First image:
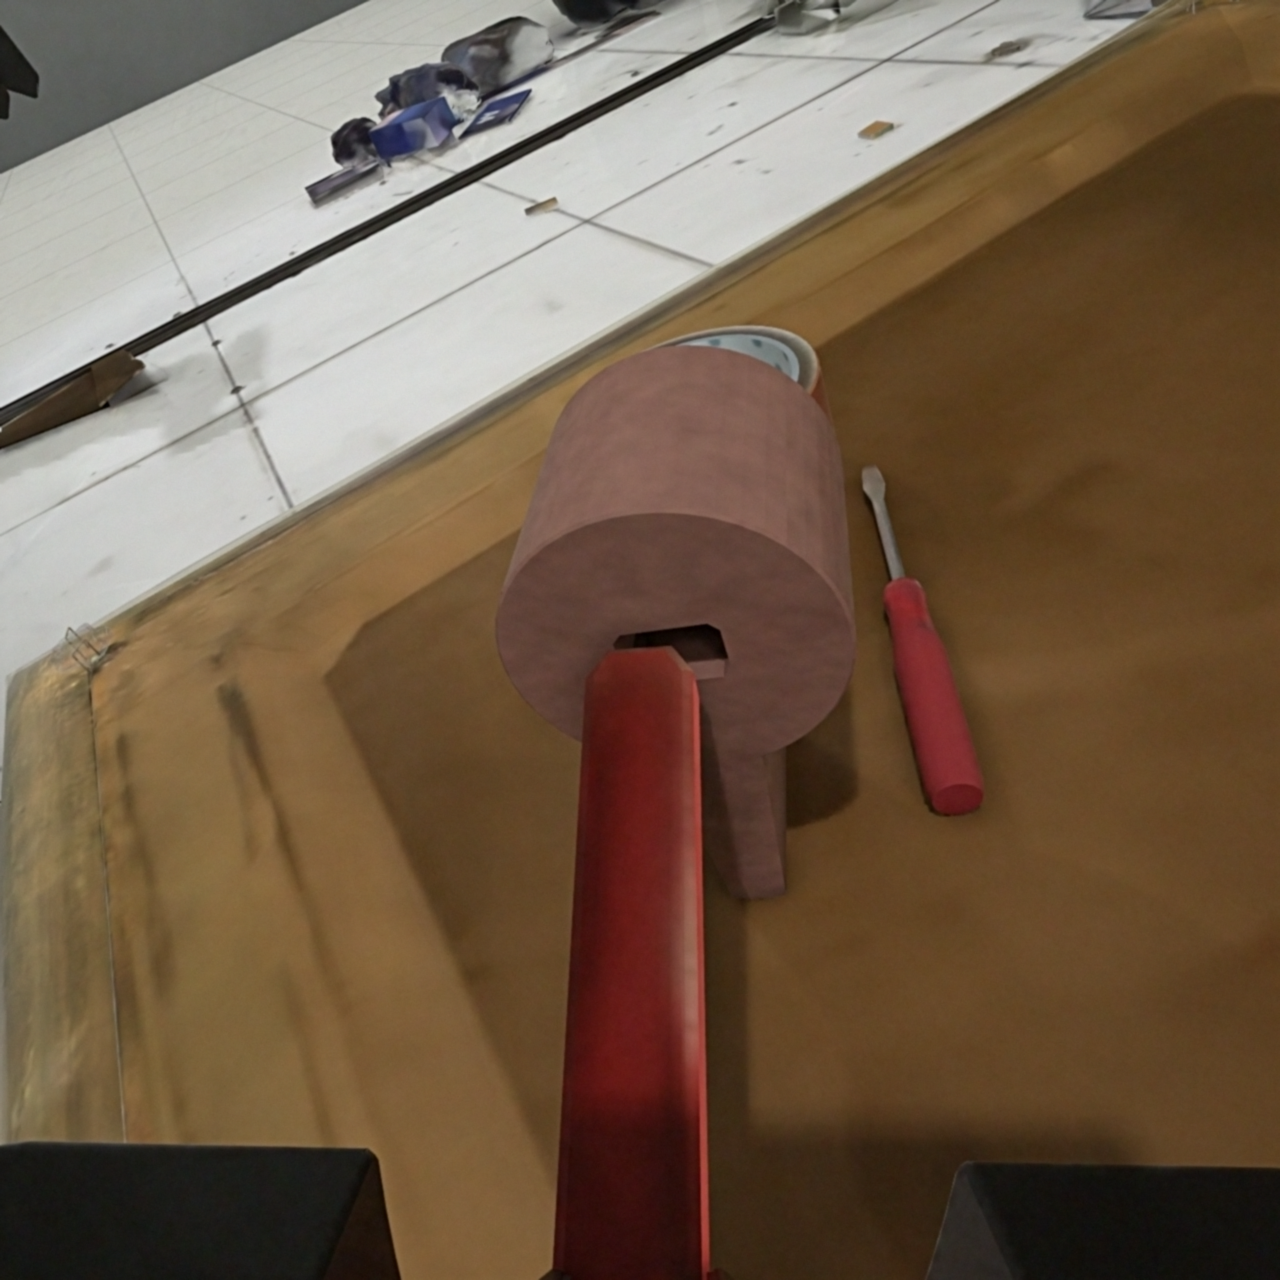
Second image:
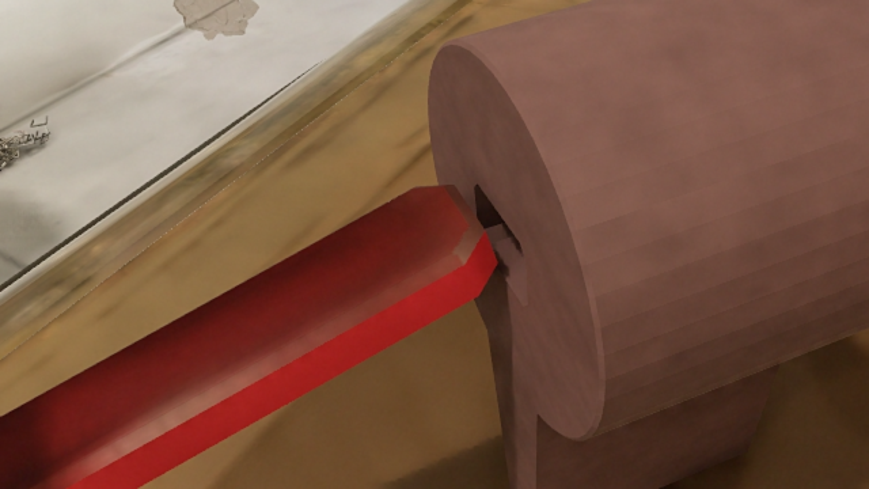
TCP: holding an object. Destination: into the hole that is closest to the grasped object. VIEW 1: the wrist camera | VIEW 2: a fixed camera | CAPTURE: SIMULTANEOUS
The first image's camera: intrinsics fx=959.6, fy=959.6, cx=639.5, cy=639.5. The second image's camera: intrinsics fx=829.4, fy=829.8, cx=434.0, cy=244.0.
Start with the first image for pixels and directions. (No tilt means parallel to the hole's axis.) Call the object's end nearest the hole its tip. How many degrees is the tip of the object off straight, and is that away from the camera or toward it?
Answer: 13°, toward the camera
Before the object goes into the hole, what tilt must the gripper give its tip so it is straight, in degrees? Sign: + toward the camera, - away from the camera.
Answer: -13°
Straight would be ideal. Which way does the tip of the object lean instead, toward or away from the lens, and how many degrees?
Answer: Toward the lens, 13°
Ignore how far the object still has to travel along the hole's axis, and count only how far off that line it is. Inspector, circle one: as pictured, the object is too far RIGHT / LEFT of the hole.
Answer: Left
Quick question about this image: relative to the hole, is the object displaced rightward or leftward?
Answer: It's displaced leftward.
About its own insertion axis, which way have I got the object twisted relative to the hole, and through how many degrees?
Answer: Clockwise, through 8 degrees.
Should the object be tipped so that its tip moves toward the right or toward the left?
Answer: Its tip should move toward the right.
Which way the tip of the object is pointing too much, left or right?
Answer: It points too much to the left.
